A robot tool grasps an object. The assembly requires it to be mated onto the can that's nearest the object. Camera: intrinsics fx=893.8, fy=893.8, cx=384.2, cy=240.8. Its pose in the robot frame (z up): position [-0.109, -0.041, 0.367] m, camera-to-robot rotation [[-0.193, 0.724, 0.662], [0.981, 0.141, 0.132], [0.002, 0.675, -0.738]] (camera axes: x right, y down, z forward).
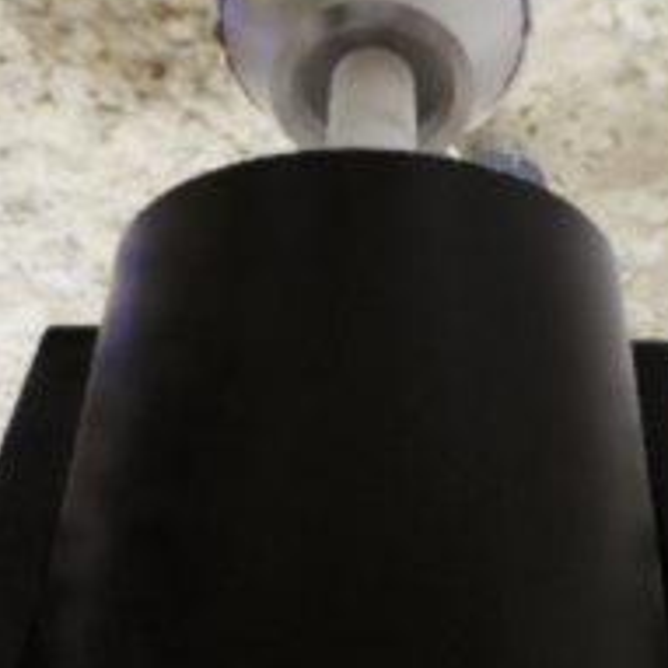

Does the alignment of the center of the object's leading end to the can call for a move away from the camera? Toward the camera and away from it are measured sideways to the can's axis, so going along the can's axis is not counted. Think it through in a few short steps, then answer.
Leading end at [367, 296], can at [371, 152]
Gap along the axis ≈ 31.1 mm
Pushed straight on, it lands at [370, 124]
Its miss has a component of 27.8 px toward the camera
Scale that way ≈ 6.18 px/mm
Offset = 27.8 / 6.18 = 4.5 mm
So: Yes
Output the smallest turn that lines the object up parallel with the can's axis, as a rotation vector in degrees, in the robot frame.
[2, -16, 0]
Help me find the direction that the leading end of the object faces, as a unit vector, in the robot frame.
[-0.27, -0.03, -0.96]
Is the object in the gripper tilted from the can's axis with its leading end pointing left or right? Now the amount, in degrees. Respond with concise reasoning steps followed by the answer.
Leading end at [367, 296]
30 mm back along its center line: [357, 601]
If it were straight, that would be at [363, 567]
The difference has a component of 5.1 px left
At about 12.0 px/mm, that's 5.1 / 12.0 = 0.4 mm
Its tail end leans asin(0.4 / 30) = 1° that way, so its leading end points right
So: Right, 1 degree
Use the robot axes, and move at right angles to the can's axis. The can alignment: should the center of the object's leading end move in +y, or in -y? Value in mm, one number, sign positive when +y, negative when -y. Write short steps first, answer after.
Move right ≈ 0.2 mm, along [-0.17, 0.99, 0.00]
Move away from the camera ≈ 4.5 mm, along [0.99, 0.17, 0.00]
y: 0.2 × 0.99 + 4.5 × 0.17 = 1.0 mm
So: 1.0
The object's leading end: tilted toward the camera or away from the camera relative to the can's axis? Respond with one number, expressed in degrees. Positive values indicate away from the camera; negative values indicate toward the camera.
-16
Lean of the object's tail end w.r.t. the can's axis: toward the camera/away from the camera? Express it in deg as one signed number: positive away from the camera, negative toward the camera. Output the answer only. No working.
16
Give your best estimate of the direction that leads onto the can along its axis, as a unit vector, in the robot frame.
[0.00, 0.00, -1.00]
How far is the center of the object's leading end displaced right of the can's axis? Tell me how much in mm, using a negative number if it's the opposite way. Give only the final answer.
-0.2
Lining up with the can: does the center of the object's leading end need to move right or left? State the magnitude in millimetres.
Right, 0.2 mm
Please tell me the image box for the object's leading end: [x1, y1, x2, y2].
[115, 144, 618, 391]
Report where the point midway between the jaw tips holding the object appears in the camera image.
[365, 366]
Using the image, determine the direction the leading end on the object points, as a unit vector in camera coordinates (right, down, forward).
[0.02, -0.85, 0.53]
